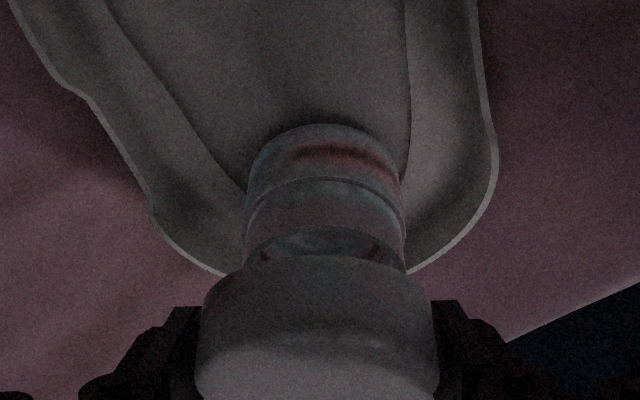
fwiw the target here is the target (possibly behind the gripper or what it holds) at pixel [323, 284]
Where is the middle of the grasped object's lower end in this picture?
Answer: (316, 313)

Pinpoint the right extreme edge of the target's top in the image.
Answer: (407, 284)

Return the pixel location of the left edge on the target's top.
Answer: (239, 283)

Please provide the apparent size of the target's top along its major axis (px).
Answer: 164 px

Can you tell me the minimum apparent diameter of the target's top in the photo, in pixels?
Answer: 107 px

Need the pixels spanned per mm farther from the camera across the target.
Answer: 2.3

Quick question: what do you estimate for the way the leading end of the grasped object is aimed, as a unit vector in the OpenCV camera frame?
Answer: [-0.01, -0.80, 0.60]

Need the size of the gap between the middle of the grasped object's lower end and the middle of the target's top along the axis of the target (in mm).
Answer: 16.2 mm

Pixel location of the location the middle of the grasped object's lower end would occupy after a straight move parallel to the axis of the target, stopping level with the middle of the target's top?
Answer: (317, 264)

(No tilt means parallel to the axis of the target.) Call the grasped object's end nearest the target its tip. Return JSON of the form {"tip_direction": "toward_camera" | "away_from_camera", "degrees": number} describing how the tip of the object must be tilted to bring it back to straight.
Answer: {"tip_direction": "away_from_camera", "degrees": 10}

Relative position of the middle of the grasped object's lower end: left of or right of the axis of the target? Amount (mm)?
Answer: Left, 1.7 mm

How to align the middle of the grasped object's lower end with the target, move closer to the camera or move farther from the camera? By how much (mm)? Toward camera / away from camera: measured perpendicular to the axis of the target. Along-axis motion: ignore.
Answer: Farther, 8.3 mm

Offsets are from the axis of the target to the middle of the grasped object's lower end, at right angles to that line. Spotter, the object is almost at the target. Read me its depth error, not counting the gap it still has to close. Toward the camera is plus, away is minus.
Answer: +8.3 mm
